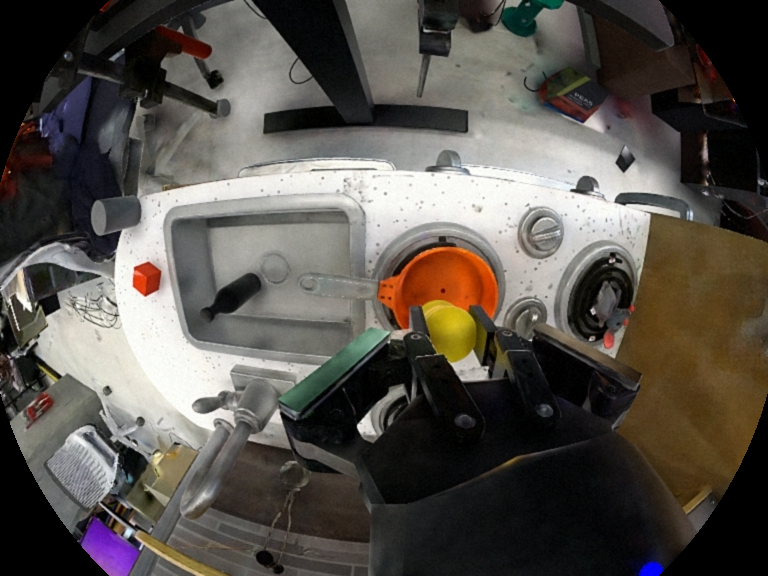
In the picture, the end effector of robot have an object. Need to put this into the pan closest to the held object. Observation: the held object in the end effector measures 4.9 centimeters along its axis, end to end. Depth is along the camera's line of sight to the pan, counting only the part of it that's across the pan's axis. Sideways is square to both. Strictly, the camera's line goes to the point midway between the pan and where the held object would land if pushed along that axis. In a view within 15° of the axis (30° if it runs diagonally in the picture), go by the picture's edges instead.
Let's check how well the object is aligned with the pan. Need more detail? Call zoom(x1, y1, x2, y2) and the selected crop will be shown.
zoom(330, 230, 550, 450)
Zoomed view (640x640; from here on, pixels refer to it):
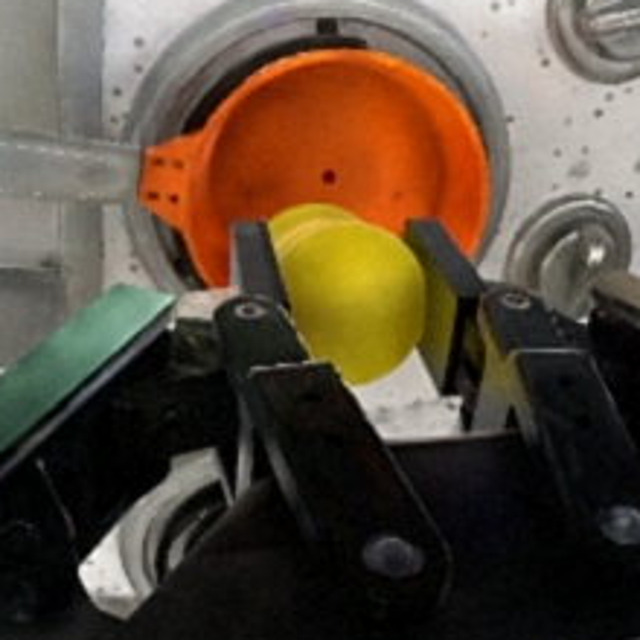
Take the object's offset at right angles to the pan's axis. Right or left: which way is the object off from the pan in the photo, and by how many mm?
Left, 12.6 mm
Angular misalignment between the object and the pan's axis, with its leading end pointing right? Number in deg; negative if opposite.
-8
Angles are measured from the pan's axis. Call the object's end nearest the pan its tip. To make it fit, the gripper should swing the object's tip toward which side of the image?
Right
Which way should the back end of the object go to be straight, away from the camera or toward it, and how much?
Away from the camera, 16 degrees.
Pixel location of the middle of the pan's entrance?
(339, 206)
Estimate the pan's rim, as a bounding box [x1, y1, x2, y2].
[191, 60, 479, 334]
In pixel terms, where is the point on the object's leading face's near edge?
(286, 209)
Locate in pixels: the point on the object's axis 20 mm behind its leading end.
(329, 288)
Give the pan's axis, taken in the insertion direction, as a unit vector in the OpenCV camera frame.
[0.04, -0.32, 0.95]
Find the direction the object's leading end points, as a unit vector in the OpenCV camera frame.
[0.03, -0.03, 1.00]
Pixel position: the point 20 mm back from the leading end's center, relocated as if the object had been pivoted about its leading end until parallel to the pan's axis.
(326, 314)
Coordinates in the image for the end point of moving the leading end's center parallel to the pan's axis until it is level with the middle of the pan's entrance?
(297, 220)
